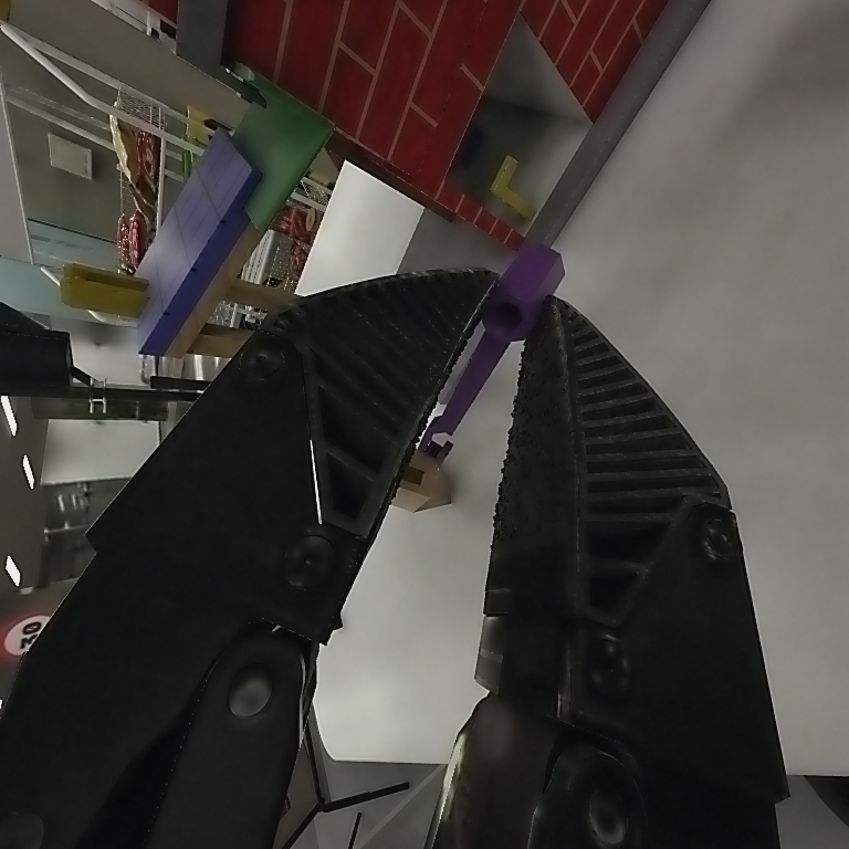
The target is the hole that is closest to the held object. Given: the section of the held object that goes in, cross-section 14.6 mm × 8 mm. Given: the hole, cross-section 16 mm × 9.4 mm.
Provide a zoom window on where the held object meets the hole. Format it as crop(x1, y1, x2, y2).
crop(360, 380, 490, 510)
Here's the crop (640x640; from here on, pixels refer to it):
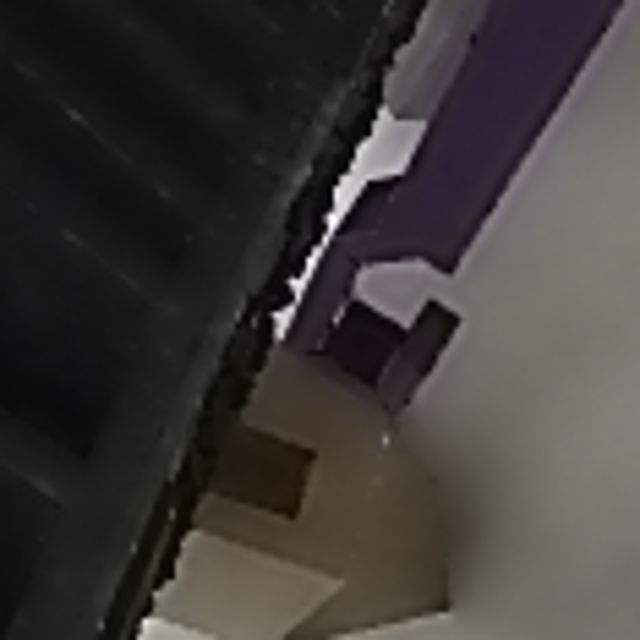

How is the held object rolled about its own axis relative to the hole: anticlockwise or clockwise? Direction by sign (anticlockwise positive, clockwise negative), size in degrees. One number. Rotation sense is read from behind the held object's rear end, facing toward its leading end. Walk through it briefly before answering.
Across its leading end, its midline runs from (296, 318) to (414, 393)
Matched to the hole, that would run from (289, 333) to (420, 378)
So it's rolled about 15° clockwise
=> -15

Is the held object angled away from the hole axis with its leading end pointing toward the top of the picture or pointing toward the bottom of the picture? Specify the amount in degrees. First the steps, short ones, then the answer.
Leading end at (355, 355)
50 mm back along its center line: (497, 107)
If it were straight, that would be at (506, 150)
The difference has a component of 43.2 px toward the top of the picture
At about 11.42 px/mm, that's 43.2 / 11.42 = 3.8 mm
Its rear end leans asin(3.8 / 50) = 4° that way, so its leading end points toward the bottom of the picture
=> down, 4°

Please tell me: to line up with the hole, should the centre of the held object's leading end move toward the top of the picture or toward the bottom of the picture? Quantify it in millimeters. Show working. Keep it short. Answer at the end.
Leading end at (355, 355), hole at (245, 464)
Gap along the axis ≈ 34.9 mm
Pushed straight in, it lands at (288, 445)
Its miss has a component of 21.3 px toward the top of the picture
Scale that way ≈ 7.9 px/mm
Offset = 21.3 / 7.9 = 2.7 mm
=> down, 2.7 mm

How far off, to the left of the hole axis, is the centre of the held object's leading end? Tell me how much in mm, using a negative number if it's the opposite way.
-5.4

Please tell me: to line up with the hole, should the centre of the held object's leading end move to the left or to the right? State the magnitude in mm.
left, 5.4 mm
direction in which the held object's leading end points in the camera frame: [-0.20, 0.46, 0.86]
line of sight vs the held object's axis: 27°
